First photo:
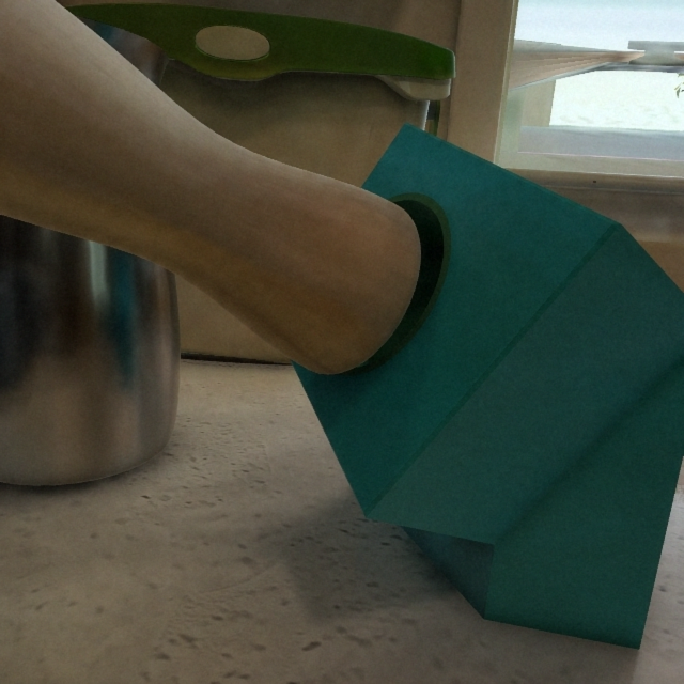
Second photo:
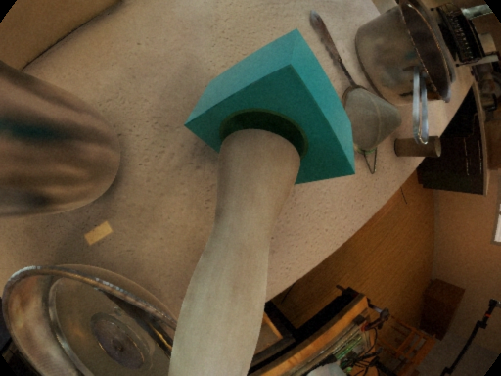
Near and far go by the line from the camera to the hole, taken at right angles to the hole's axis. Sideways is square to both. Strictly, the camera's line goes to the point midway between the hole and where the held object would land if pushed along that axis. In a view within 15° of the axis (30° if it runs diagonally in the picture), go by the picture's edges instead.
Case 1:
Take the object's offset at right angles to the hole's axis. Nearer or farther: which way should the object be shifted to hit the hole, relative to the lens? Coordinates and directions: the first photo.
Farther

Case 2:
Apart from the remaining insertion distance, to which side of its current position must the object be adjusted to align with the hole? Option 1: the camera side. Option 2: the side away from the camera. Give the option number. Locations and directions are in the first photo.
2

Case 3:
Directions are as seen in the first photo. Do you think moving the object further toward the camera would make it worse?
Yes

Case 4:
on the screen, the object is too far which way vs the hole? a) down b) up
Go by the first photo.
a
